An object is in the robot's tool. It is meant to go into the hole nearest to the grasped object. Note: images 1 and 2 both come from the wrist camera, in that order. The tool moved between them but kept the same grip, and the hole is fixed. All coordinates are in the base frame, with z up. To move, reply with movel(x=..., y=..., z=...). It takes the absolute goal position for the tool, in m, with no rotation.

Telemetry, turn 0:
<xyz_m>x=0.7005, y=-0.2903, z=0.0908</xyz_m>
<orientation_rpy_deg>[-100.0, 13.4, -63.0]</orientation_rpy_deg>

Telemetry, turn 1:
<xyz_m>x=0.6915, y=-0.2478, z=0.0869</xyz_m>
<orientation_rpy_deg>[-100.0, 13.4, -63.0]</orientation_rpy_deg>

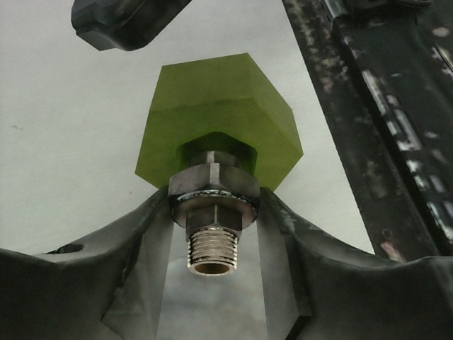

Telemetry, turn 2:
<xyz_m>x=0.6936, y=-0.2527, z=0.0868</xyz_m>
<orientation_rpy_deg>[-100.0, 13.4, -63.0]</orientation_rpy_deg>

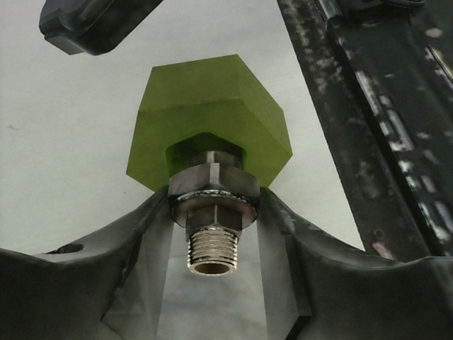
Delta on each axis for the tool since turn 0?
x=-0.0069, y=0.0376, z=-0.0040
